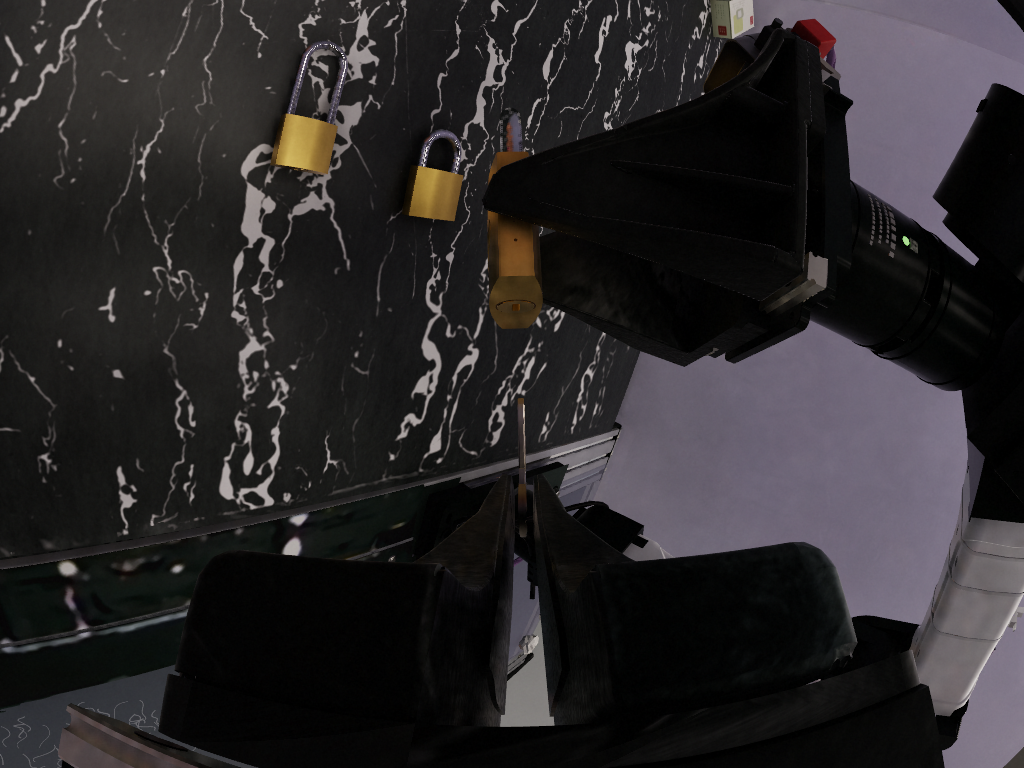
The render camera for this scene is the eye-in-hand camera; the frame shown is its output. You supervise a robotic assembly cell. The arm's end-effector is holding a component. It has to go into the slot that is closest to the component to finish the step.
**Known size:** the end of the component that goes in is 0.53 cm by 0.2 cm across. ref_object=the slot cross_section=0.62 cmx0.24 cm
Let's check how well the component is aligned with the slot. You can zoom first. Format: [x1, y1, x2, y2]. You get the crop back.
[350, 260, 630, 540]
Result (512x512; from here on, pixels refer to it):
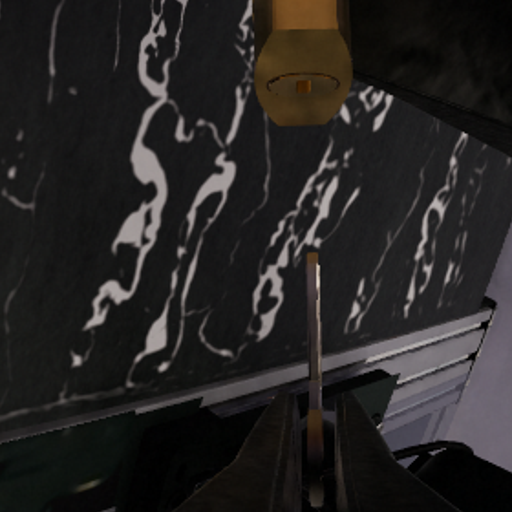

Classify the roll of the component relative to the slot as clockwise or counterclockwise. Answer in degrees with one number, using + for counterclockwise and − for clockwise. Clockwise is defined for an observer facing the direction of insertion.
+4

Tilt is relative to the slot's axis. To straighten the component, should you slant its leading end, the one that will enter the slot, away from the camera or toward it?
away

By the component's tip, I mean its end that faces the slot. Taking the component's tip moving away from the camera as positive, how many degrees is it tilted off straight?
-5°

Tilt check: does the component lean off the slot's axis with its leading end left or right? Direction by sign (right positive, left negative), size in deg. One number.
+1

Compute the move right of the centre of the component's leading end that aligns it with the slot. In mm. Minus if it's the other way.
-0.6

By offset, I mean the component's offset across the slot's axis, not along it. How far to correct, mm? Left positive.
0.6 mm

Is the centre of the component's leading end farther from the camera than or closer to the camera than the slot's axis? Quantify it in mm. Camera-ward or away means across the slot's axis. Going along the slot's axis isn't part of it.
6.7 mm farther

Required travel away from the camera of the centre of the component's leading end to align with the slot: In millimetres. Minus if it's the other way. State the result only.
-6.7

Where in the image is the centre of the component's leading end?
(312, 252)

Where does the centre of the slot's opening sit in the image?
(303, 86)

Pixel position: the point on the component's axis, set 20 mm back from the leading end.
(314, 375)

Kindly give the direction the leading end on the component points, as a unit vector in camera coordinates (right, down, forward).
[-0.02, -1.00, 0.07]

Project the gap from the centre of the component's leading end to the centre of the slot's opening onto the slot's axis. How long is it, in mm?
26.1 mm

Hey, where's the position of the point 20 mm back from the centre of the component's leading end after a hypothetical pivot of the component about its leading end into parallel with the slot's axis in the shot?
(316, 376)

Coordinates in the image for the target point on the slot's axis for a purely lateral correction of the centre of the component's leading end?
(308, 247)
